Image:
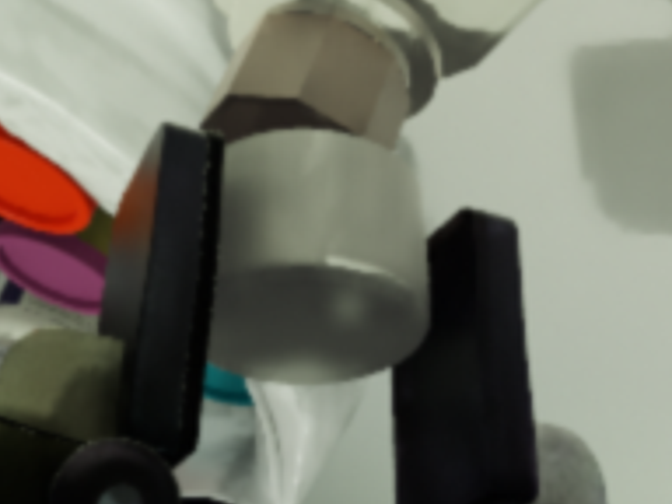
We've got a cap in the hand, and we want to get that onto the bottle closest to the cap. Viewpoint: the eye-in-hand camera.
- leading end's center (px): (303, 207)
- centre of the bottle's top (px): (288, 156)
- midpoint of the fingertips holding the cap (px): (314, 199)
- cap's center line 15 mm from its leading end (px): (303, 309)
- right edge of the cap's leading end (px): (417, 224)
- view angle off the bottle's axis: 58°
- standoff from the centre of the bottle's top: 6 mm
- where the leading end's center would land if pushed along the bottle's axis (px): (319, 167)
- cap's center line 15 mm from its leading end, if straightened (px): (263, 309)

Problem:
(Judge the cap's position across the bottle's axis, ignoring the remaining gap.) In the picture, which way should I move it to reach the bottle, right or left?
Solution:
left

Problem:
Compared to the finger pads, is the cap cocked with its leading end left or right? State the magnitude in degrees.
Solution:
0°

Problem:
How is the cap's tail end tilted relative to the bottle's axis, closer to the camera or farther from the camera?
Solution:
closer
